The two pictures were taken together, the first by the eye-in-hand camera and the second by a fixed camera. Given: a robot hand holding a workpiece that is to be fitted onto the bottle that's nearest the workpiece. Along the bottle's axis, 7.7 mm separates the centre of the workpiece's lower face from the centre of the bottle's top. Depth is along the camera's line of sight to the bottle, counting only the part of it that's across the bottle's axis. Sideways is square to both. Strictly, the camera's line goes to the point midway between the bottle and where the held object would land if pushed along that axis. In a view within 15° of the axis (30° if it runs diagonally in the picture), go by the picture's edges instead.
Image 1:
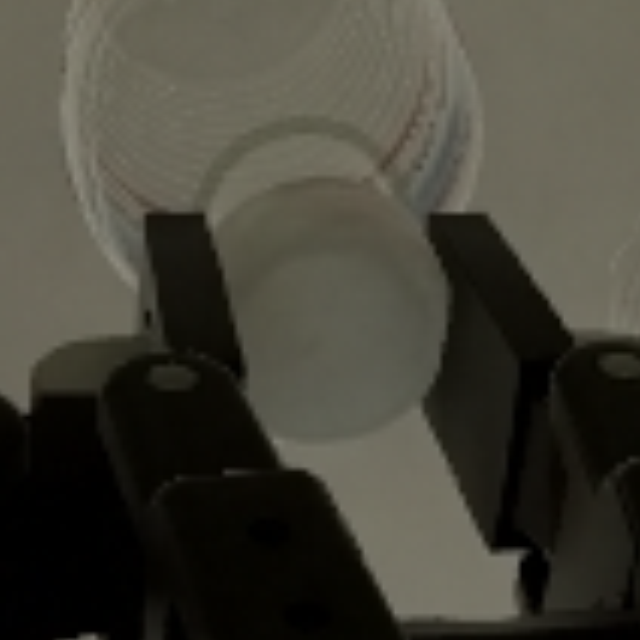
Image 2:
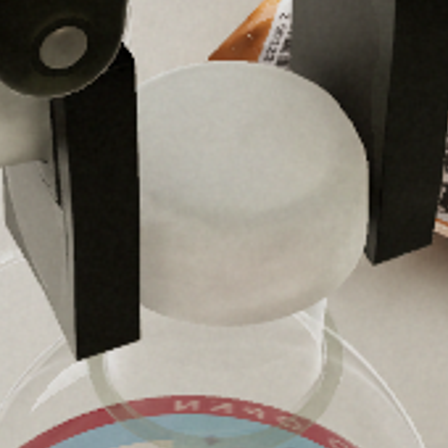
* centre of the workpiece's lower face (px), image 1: (312, 293)
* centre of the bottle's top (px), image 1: (313, 257)
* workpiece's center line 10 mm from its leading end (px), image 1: (329, 334)
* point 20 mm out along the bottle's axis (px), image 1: (340, 328)
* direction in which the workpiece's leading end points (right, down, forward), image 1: [0.01, -0.33, 0.94]
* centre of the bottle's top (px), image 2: (219, 288)
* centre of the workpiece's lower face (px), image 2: (228, 227)
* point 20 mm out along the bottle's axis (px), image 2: (229, 153)
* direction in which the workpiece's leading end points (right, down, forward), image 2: [-0.06, 0.72, 0.70]
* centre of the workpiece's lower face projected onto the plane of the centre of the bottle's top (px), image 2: (224, 276)
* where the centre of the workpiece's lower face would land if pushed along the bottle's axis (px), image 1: (303, 267)
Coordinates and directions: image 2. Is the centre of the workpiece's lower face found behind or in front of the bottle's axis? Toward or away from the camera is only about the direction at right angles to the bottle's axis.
behind
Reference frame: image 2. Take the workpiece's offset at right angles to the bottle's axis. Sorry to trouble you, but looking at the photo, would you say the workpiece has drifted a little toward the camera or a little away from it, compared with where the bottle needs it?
away
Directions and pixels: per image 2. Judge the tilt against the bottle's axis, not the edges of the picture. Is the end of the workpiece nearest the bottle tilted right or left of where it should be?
right
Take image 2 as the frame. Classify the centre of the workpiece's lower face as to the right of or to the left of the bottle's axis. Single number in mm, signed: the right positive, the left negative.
0
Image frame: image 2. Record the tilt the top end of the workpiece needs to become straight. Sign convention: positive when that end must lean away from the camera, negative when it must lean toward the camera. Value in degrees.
-2°
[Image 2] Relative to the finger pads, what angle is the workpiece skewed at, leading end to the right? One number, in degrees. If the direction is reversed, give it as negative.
0
